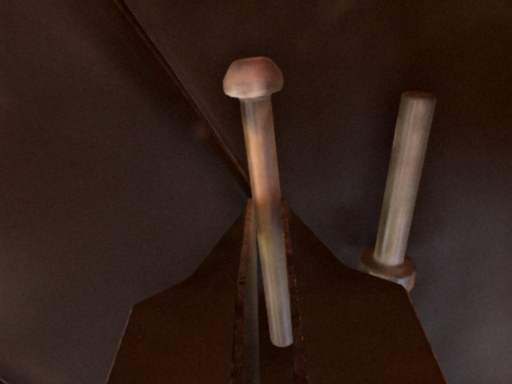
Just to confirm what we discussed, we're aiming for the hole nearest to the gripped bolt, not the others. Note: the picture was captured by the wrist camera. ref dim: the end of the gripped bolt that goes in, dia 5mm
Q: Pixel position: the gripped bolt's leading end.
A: [283, 339]
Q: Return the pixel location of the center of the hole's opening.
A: [306, 373]
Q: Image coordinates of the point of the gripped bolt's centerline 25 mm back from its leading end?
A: [270, 227]
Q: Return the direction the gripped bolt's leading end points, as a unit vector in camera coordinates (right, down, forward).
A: [0.12, 0.92, 0.37]
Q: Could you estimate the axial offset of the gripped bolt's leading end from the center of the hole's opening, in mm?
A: 7
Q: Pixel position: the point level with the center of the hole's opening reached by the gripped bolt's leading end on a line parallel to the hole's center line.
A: [281, 365]
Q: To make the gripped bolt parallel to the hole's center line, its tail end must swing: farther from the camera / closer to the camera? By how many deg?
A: 6 degrees closer
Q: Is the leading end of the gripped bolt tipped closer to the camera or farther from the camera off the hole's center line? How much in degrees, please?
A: 6 degrees closer
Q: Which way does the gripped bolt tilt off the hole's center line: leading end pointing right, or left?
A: Right
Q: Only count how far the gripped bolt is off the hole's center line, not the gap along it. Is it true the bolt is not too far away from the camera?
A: No
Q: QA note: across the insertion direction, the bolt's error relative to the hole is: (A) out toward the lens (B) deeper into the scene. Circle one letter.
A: B
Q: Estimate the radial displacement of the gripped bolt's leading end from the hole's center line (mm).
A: 5
